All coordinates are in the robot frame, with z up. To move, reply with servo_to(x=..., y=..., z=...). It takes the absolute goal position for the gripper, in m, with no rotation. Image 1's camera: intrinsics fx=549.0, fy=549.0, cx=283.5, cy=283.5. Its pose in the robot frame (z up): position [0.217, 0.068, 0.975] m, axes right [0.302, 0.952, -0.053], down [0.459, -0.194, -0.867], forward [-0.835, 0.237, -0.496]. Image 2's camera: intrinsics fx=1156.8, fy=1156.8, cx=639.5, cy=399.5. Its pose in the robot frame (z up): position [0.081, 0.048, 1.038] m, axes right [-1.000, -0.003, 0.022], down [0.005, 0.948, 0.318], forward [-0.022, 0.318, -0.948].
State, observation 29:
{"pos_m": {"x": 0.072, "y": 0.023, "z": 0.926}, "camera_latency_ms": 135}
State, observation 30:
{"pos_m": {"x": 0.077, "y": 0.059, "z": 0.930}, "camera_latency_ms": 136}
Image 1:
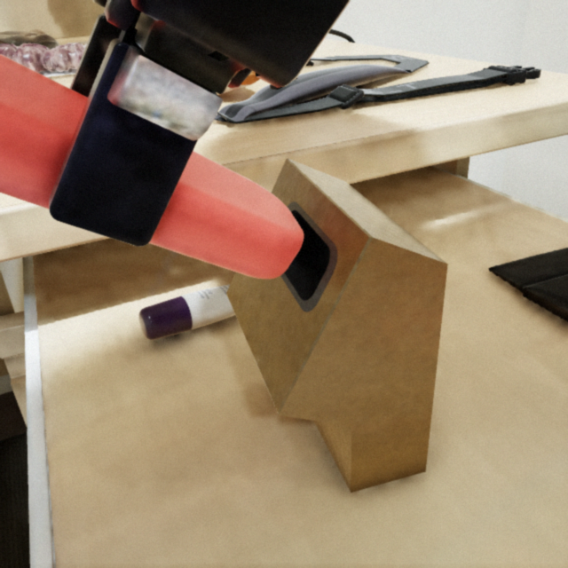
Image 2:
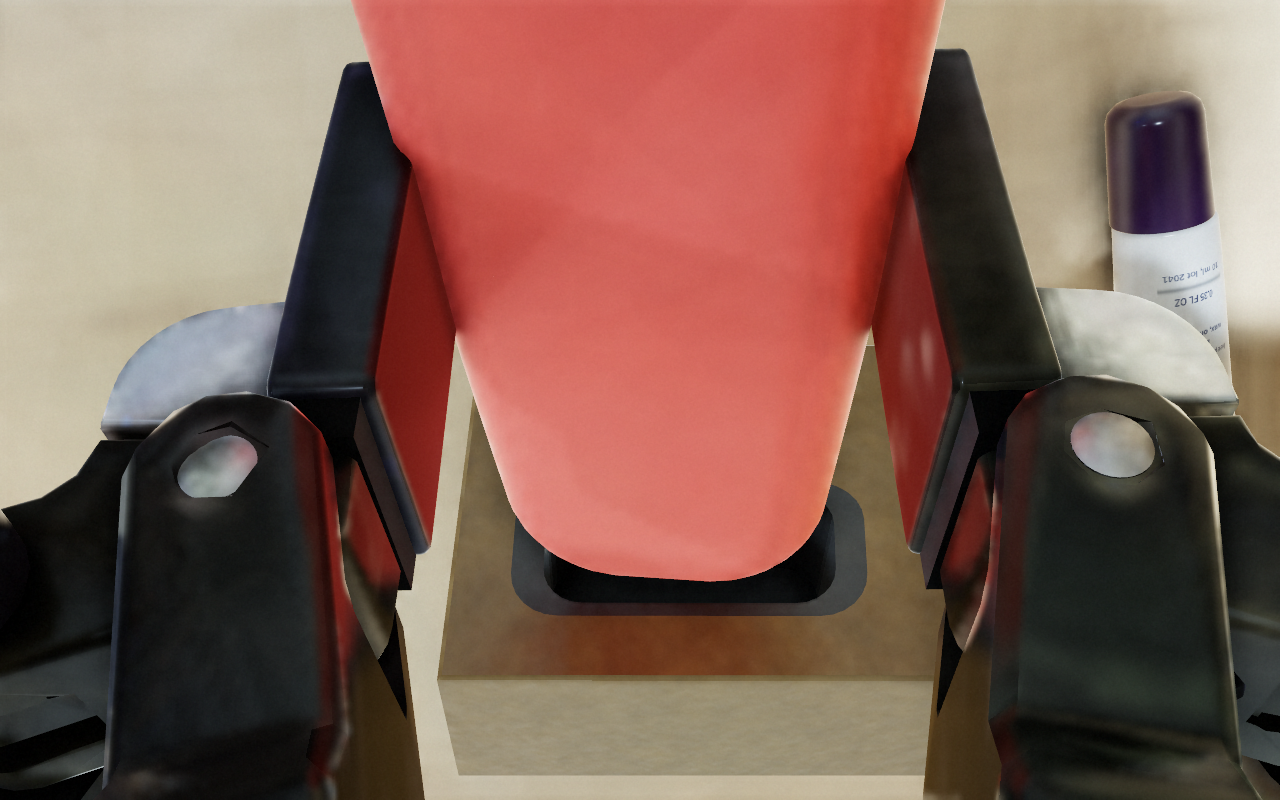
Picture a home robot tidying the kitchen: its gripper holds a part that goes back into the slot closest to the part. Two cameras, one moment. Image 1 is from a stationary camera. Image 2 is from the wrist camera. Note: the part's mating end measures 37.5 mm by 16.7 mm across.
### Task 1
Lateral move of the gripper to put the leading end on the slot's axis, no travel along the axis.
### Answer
servo_to(x=0.074, y=0.058, z=0.927)
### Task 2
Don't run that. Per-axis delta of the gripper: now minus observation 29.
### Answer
{"x": 0.005, "y": 0.036, "z": 0.004}
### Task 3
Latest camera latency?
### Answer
136 ms
